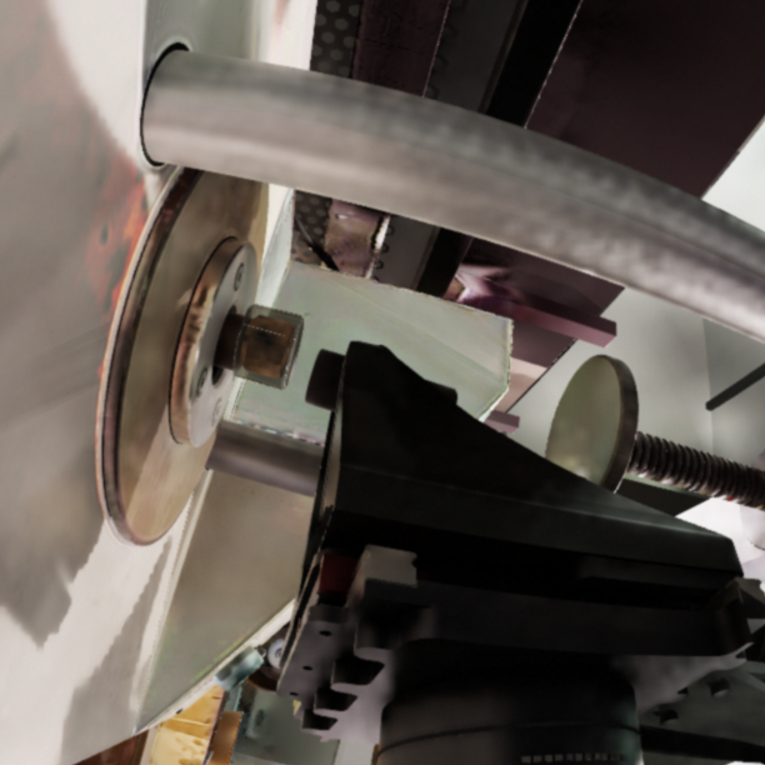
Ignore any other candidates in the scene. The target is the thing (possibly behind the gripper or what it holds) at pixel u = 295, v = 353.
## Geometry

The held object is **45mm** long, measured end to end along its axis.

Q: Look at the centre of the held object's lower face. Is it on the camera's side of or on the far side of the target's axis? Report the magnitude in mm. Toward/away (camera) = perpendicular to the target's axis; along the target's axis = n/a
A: Can't tell exactly from this view: probably between 16 mm to the camera's side and 4 mm to the far side. A closer look or another angle would help.
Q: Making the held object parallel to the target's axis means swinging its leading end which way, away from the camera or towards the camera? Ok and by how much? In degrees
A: Towards, 1°
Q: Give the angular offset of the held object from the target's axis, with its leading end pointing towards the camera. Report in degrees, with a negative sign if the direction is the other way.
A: -1
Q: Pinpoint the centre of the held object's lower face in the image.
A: (312, 375)
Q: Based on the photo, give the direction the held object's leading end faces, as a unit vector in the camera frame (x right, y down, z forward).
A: [-0.96, -0.29, 0.04]
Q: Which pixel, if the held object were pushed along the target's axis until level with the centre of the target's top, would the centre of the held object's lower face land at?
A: (290, 369)
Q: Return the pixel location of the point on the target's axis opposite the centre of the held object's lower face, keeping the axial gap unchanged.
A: (317, 359)
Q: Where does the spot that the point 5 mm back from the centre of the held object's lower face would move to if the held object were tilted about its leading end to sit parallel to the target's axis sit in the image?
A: (327, 379)
